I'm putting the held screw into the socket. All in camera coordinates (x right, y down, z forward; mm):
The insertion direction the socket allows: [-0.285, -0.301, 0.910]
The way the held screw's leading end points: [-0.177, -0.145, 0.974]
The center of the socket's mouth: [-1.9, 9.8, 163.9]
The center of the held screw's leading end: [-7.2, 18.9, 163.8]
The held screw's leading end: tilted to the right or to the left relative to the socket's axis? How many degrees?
6 deg right
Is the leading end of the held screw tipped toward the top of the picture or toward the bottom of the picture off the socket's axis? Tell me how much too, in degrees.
10 deg down
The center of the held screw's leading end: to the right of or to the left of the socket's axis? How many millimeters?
6 mm left
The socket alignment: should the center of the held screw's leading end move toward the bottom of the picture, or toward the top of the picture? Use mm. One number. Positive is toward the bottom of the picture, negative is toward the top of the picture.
-9
